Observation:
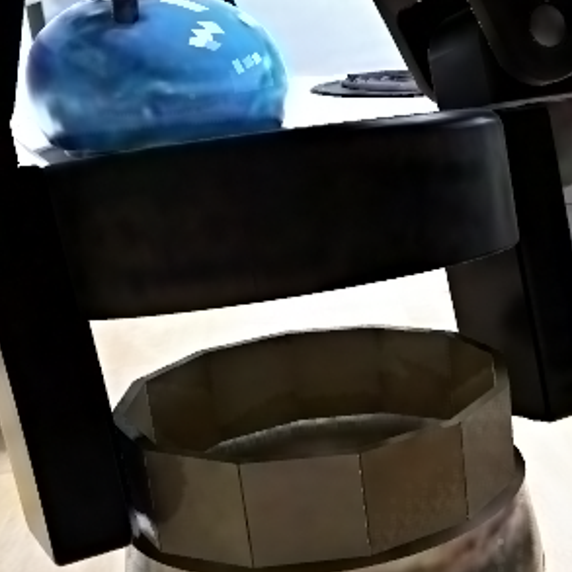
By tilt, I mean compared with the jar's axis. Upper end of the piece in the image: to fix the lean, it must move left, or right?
right

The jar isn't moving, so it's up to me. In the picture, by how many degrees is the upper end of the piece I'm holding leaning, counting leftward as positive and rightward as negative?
4°

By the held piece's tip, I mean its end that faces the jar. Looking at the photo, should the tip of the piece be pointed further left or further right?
It should be pointed further left.

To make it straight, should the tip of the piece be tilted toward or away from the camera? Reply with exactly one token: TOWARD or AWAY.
AWAY

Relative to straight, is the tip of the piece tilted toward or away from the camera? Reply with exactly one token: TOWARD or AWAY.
TOWARD

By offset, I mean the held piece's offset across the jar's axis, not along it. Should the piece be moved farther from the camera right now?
No

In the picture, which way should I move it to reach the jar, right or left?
right

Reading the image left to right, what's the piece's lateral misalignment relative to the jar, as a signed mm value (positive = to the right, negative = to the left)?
-1 mm
